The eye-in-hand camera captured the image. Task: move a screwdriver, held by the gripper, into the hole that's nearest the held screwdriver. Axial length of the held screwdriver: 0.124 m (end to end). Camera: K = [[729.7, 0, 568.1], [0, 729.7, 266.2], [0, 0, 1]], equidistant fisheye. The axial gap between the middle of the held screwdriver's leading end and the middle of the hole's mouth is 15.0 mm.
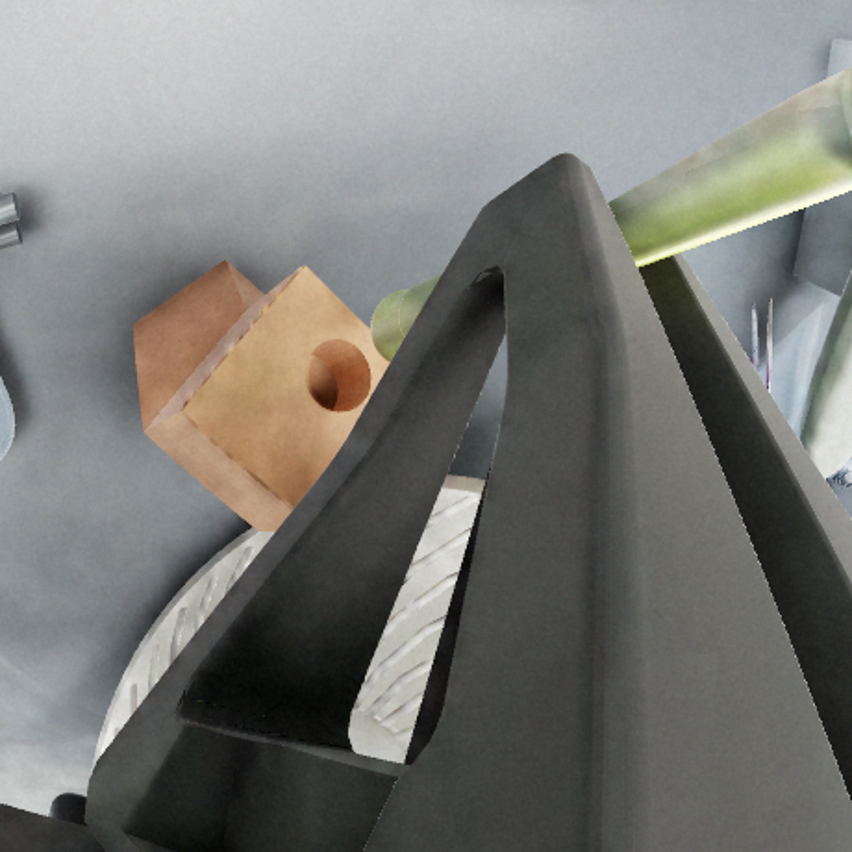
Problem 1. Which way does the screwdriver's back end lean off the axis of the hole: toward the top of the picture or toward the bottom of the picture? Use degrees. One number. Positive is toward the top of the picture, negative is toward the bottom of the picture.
0
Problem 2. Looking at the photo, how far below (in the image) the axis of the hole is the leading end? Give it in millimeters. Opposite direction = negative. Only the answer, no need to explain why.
-2.3
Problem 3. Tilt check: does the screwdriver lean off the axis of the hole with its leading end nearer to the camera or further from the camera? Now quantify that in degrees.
Nearer, 1°
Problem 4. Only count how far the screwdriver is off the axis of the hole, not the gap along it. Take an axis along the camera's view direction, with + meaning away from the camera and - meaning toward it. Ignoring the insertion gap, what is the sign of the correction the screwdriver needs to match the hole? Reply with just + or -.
-
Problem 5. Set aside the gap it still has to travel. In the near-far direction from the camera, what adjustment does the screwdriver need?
Move it nearer the camera.
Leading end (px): x=398, y=332
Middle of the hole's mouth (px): x=338, y=375
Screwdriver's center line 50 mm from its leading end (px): x=669, y=211
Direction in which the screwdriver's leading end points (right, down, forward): [-0.69, 0.29, 0.66]
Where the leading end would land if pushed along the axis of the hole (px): x=352, y=353
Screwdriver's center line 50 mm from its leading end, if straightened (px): x=664, y=210
